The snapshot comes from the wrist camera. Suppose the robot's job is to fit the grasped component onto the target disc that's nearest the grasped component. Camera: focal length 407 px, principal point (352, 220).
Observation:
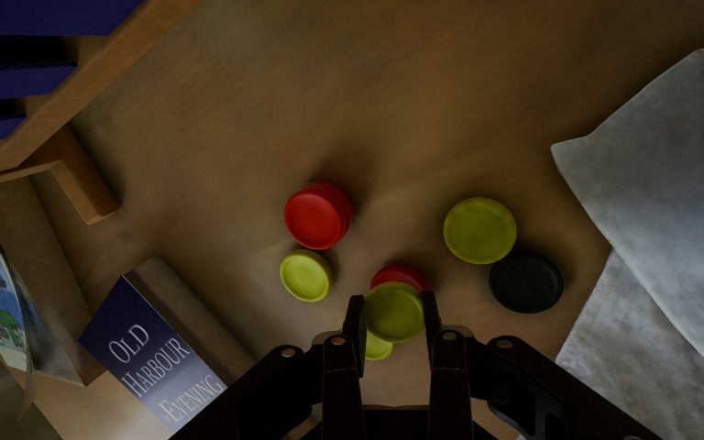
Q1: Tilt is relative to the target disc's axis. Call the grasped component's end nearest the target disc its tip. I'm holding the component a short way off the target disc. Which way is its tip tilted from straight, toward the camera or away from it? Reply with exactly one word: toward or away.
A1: away
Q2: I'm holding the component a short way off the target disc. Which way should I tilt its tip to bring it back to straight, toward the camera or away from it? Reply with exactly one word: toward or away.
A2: toward
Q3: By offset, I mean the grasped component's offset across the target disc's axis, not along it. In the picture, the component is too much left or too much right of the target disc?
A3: Too much right
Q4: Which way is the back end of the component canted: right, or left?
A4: It's canted right.
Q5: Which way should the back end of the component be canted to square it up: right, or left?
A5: It should be canted left.
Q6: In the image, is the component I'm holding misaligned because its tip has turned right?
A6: No
